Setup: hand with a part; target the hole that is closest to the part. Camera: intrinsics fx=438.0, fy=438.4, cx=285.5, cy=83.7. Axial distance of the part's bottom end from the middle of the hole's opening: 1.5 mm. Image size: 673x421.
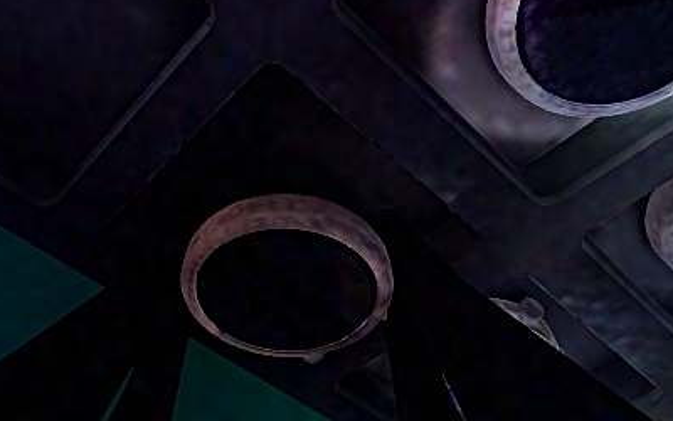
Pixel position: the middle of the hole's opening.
[288, 241]
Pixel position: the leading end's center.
[287, 265]
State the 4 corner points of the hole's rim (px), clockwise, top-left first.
[271, 54], [491, 244], [300, 367], [91, 238]
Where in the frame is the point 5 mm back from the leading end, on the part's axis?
[286, 284]
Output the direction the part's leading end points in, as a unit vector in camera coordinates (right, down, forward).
[0.03, -0.46, 0.89]
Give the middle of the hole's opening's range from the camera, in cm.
10.4 cm
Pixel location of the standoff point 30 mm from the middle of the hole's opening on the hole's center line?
[283, 380]
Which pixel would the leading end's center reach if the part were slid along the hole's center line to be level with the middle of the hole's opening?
[287, 260]
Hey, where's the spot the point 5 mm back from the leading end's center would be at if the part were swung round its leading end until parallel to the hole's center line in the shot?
[286, 283]
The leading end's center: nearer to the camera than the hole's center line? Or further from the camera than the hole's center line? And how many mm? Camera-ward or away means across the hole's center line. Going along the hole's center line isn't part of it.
6 mm further
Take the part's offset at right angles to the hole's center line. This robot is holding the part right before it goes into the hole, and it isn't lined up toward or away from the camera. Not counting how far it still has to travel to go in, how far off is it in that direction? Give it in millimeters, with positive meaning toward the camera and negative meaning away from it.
-6 mm
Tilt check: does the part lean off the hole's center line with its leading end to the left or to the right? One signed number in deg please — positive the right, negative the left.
0
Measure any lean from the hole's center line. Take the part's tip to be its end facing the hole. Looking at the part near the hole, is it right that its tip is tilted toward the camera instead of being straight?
Yes
